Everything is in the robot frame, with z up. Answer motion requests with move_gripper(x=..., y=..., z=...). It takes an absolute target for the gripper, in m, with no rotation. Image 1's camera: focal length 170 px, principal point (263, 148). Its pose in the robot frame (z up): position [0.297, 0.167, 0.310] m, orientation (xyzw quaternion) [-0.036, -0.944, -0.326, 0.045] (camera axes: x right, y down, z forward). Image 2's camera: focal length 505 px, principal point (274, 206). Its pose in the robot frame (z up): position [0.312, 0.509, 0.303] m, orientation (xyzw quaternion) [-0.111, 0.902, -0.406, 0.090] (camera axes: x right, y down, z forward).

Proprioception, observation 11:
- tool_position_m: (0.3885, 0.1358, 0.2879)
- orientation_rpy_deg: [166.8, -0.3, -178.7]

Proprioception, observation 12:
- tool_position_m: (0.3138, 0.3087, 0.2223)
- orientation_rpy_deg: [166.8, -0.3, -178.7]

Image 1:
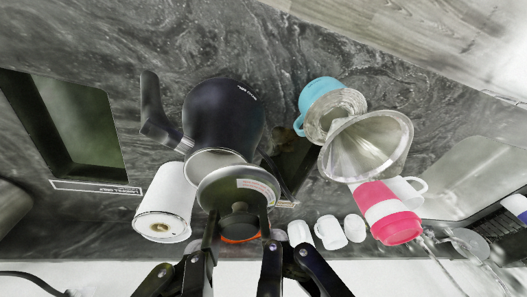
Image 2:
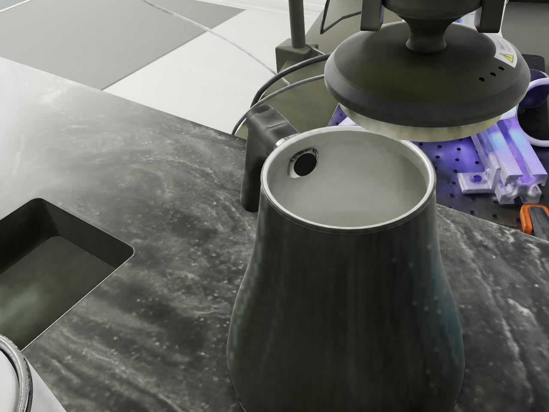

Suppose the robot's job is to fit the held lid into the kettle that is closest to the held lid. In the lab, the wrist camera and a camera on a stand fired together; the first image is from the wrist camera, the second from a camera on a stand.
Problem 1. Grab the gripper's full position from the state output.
(0.3138, 0.3087, 0.2223)
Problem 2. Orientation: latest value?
[166.8, -0.3, -178.7]
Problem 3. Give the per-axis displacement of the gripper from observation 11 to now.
(-0.0747, 0.1729, -0.0656)
